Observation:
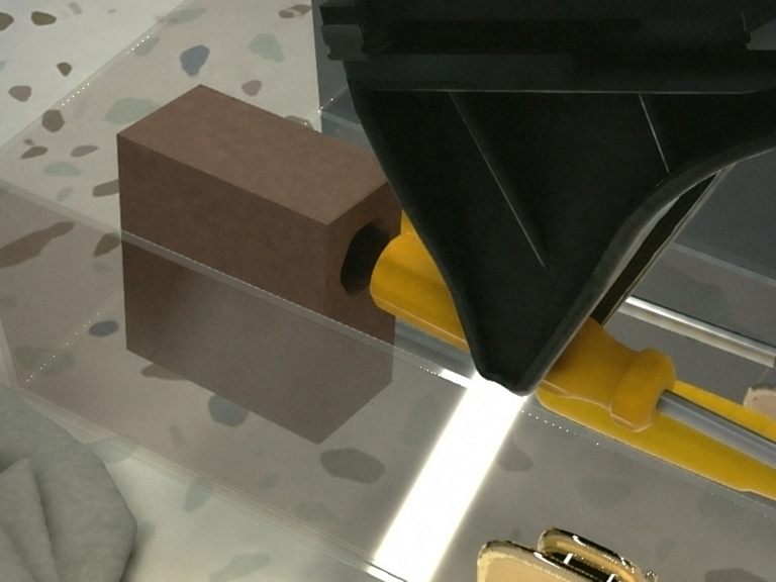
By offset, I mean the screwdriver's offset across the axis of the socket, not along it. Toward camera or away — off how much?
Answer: 4 mm toward the camera.
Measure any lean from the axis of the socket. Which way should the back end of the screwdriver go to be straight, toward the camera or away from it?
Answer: Toward the camera, by 1.6°.
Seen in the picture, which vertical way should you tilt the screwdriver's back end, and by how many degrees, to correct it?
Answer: Up, 2.3°
